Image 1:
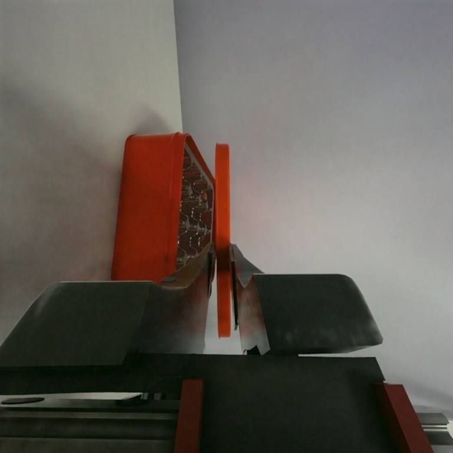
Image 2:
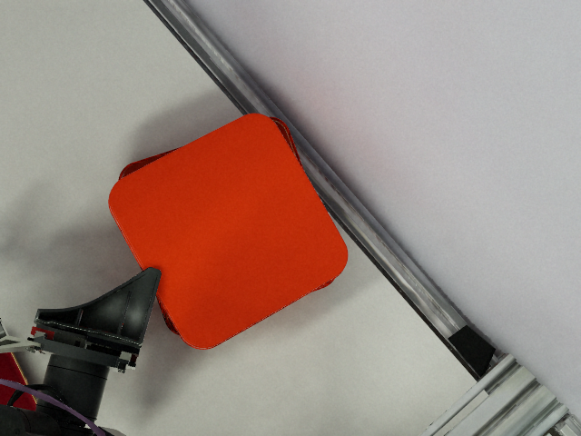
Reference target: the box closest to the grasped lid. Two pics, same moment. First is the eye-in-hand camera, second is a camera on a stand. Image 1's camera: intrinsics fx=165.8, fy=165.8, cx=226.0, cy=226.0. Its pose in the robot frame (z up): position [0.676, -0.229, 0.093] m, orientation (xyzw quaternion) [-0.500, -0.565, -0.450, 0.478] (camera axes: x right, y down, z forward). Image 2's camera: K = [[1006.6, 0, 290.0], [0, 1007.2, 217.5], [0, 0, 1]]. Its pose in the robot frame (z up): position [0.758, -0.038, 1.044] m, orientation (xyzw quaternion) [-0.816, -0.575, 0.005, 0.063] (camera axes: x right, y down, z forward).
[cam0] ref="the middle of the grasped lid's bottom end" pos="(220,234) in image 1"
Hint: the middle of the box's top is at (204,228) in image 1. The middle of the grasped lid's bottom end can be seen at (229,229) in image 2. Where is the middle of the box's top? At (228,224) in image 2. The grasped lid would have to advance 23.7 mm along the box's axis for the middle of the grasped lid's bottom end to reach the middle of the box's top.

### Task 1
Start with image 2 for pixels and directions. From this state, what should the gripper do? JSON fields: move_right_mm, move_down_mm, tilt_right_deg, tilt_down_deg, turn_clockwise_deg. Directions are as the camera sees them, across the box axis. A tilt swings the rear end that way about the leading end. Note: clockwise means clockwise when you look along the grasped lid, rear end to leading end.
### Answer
{"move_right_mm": -1.0, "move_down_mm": -7.6, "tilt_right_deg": -6, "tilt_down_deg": 5, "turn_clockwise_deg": 10}
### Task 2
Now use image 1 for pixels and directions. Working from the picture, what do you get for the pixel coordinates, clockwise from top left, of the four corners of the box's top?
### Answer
(184,122), (219,187), (214,279), (170,328)
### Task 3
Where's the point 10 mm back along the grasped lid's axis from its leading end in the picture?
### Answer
(228,234)
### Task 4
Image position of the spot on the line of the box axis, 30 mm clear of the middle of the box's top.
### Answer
(225,229)
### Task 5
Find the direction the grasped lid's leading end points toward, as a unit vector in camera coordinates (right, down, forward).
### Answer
[-1.00, 0.01, 0.01]
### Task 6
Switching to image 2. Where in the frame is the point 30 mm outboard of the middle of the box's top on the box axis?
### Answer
(228,220)
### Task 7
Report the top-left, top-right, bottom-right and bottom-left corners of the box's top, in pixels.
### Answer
(112,169), (282,110), (344,278), (172,341)
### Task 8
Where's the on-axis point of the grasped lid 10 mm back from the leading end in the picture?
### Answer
(230,227)
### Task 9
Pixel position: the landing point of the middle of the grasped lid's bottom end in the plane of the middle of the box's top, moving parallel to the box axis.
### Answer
(229,231)
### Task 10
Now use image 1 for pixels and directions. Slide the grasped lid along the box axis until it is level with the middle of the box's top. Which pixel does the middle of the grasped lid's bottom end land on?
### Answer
(204,233)
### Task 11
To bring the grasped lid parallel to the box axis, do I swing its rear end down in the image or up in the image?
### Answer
down
